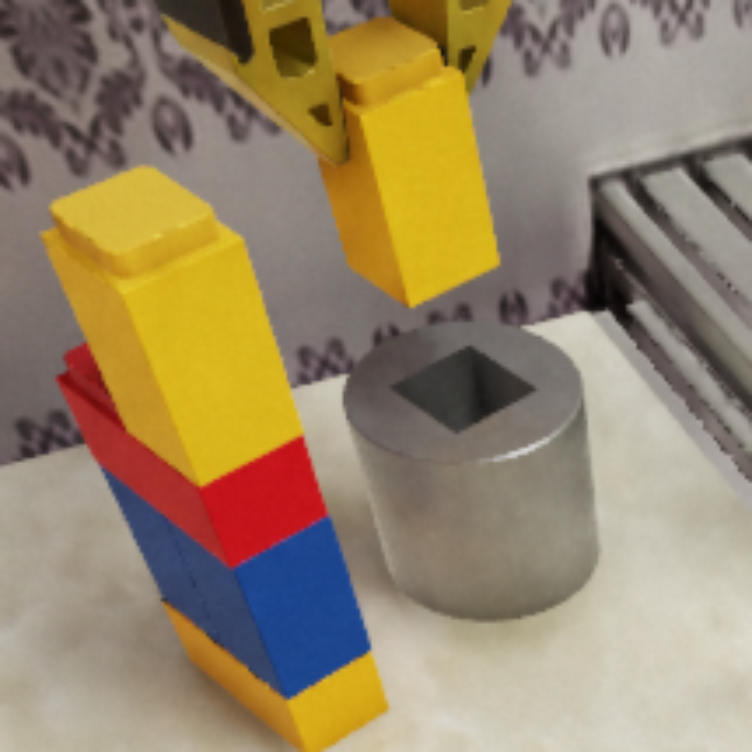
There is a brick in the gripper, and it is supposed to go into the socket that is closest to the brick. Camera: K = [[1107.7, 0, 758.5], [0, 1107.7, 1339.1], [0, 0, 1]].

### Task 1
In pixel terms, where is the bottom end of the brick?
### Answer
(424, 265)
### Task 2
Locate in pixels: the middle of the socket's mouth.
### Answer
(463, 388)
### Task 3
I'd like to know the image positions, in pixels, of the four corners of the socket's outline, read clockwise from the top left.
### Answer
(387, 387), (469, 344), (538, 389), (456, 434)
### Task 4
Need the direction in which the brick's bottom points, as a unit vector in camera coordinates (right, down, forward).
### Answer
[0.04, 0.39, 0.92]
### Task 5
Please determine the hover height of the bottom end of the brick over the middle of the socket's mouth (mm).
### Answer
25.4
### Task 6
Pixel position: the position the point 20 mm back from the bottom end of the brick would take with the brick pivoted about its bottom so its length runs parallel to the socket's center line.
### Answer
(405, 171)
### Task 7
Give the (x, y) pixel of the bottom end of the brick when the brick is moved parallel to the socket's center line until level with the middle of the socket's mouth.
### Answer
(445, 370)
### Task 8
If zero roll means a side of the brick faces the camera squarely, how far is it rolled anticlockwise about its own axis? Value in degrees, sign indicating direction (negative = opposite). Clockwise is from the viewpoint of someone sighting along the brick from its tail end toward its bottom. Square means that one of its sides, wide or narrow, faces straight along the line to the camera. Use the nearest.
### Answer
27
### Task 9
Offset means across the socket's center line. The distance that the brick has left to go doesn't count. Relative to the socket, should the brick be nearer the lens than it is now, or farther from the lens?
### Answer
Nearer
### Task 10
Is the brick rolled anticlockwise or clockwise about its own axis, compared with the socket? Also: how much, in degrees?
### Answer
4° clockwise
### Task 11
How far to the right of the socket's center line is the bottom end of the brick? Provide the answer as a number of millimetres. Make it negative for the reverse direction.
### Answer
-4.4
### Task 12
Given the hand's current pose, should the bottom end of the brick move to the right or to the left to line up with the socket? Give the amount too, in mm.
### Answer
4.4 mm right
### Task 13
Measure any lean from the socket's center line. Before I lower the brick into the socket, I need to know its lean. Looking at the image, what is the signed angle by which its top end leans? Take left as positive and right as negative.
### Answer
3°
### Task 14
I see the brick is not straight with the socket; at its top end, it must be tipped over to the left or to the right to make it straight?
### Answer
It must be tipped to the right.
